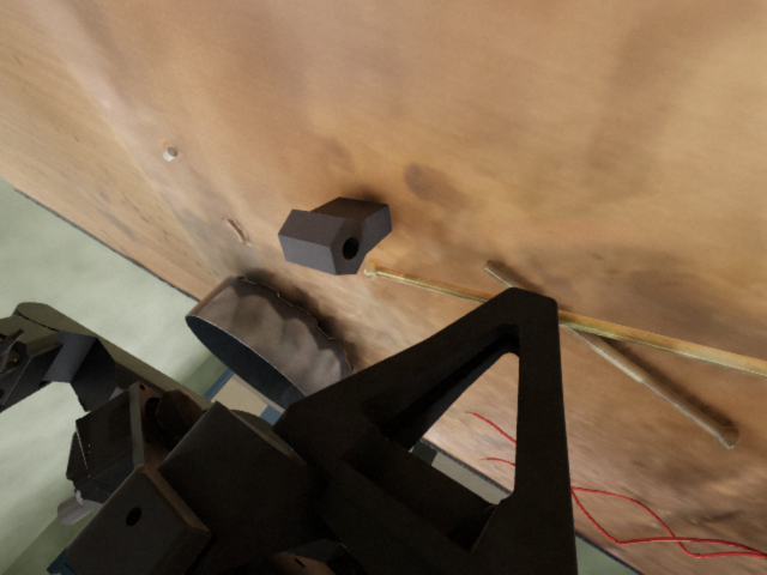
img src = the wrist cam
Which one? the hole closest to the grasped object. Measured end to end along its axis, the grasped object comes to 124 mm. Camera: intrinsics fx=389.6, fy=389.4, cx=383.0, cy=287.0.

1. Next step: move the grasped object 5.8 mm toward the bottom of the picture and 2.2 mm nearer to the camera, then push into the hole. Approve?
Not yet. That move goes the wrong way. Tilt the grasped object's tail end 3° nearer to the camera, pivoting on its leading end. Move the grasped object 5.8 mm toward the top of the picture and 2.2 mm nearer to the camera. Then push it straight in.
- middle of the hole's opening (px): (351,248)
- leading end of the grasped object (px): (369,268)
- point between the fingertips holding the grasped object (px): (532,302)
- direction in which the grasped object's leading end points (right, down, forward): [-0.84, -0.24, 0.49]
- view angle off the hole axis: 52°

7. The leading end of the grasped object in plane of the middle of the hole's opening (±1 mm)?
no
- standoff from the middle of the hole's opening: 9.4 mm
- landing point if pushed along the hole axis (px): (350,263)
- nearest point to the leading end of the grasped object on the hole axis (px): (370,252)
